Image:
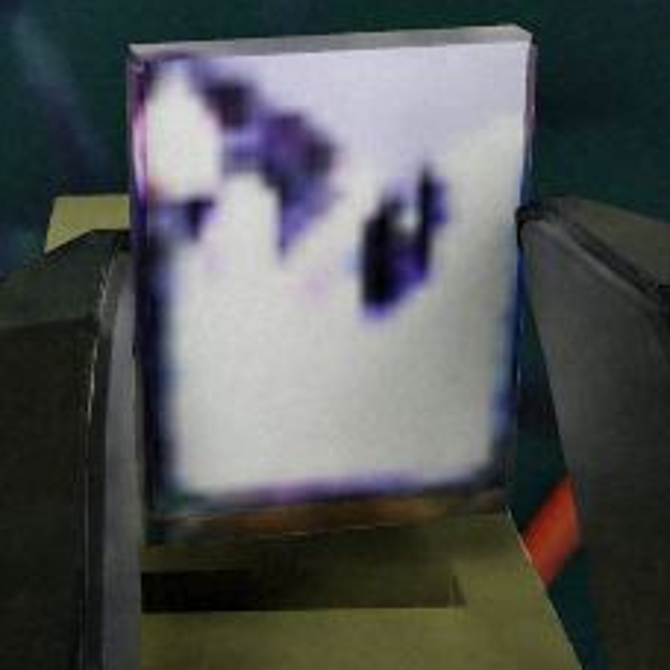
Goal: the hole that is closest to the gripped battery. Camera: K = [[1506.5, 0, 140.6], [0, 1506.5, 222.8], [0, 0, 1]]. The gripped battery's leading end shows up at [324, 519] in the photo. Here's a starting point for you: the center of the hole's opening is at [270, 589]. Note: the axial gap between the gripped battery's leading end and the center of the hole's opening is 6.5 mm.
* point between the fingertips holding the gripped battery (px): [324, 240]
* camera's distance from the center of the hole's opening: 11.9 cm
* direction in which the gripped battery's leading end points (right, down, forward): [0.02, 0.95, 0.30]
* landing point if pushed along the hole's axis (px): [323, 596]
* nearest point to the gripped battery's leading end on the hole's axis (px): [270, 513]
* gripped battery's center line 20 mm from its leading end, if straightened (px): [327, 266]
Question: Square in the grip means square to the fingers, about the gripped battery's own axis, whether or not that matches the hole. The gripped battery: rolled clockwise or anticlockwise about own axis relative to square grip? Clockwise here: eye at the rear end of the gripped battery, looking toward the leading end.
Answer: anticlockwise
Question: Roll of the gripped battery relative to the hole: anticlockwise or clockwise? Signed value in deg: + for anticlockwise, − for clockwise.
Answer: 9
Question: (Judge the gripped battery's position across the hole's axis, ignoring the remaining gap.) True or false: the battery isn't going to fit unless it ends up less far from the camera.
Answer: False
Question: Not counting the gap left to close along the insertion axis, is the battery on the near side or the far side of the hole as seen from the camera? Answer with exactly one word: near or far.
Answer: near
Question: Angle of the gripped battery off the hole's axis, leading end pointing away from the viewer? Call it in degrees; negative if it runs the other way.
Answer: 0
